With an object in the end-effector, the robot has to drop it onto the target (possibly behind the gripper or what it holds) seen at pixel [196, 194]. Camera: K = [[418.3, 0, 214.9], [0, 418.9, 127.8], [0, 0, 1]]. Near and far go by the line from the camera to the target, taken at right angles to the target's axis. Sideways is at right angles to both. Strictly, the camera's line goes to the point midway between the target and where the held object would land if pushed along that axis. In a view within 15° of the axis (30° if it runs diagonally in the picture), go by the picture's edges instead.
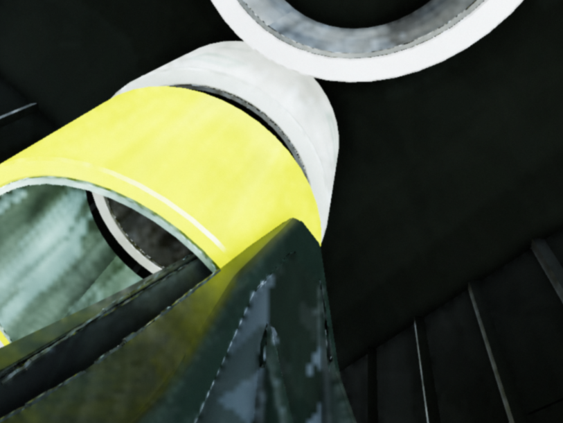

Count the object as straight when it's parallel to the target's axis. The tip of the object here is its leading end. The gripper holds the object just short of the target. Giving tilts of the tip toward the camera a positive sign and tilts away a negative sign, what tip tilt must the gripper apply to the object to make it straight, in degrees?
-4°

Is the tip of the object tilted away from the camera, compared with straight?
No

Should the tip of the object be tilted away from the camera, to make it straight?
Yes

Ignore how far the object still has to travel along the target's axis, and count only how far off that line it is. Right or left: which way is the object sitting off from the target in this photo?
right
